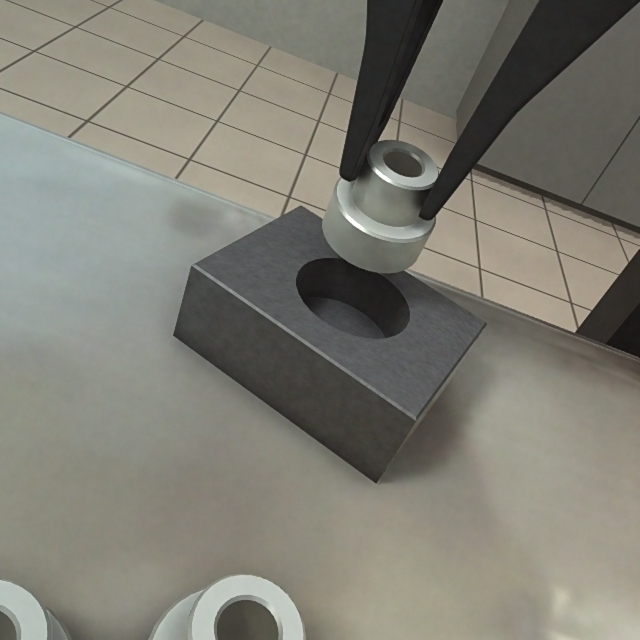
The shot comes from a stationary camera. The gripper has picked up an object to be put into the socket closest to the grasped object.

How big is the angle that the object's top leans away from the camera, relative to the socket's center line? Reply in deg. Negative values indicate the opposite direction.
-10

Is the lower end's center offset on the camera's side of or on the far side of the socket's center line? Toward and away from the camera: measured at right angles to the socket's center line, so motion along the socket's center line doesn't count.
Far side

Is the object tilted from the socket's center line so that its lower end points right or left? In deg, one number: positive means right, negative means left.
0

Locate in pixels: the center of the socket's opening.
(353, 296)

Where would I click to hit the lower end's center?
(371, 235)

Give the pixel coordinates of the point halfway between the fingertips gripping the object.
(386, 197)

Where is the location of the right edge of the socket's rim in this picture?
(409, 321)

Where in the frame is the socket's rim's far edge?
(367, 266)

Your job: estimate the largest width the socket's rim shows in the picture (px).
122 px

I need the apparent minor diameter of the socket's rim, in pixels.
68 px

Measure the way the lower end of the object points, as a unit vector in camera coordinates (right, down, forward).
[-0.26, 0.62, 0.74]

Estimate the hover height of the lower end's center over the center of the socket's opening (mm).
13 mm

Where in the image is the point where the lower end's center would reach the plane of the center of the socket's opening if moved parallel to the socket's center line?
(356, 269)
